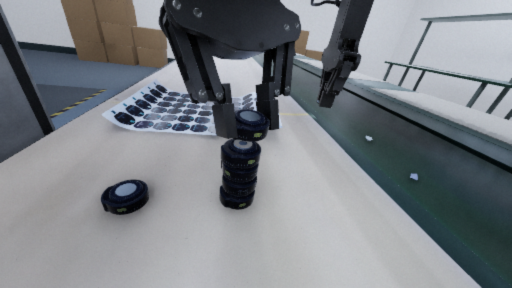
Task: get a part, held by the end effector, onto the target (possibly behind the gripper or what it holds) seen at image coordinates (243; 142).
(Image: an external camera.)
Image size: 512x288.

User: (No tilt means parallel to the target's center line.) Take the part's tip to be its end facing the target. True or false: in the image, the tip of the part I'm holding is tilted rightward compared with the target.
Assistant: False
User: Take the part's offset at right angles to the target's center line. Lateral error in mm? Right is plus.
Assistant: 1.5 mm
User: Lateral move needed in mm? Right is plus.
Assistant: -1.5 mm
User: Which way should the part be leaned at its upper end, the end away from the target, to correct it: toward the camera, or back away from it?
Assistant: Back away from it
